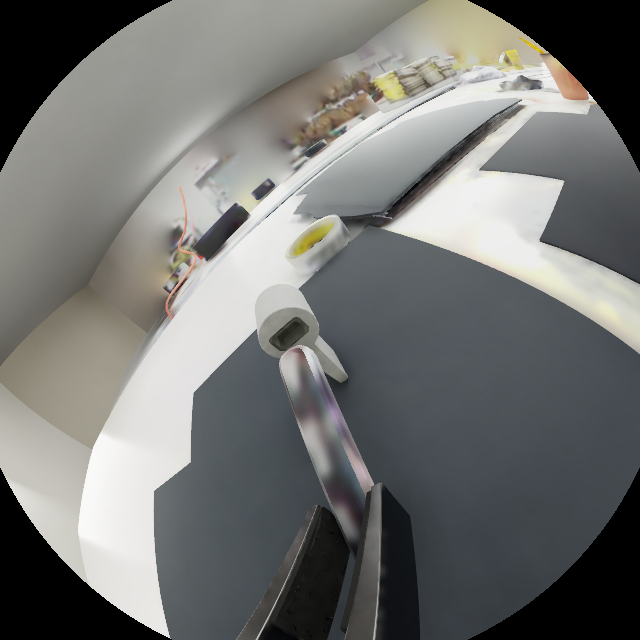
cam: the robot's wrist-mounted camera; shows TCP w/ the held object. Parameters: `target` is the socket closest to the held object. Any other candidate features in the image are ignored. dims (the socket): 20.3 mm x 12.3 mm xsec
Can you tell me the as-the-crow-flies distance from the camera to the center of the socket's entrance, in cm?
14.4 cm

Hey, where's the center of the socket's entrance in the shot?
[289, 335]

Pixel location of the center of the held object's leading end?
[293, 351]

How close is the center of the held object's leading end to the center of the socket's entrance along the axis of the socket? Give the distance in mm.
24.3 mm

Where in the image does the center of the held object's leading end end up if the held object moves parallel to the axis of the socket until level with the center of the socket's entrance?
[285, 325]

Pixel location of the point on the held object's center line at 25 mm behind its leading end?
[310, 395]

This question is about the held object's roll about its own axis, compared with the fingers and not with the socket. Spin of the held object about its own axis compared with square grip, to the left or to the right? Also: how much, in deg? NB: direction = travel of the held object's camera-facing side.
2° right

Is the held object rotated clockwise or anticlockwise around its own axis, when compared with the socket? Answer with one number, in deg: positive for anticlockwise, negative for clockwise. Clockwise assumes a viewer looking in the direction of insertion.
0

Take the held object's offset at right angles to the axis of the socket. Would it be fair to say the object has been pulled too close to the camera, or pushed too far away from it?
pulled

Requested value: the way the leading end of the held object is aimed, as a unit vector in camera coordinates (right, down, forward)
[-0.35, -0.72, 0.59]

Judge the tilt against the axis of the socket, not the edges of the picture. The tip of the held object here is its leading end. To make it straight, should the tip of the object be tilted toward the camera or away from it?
The tip should be tilted 18° away from the camera.

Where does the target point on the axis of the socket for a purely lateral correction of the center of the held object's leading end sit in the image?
[298, 361]
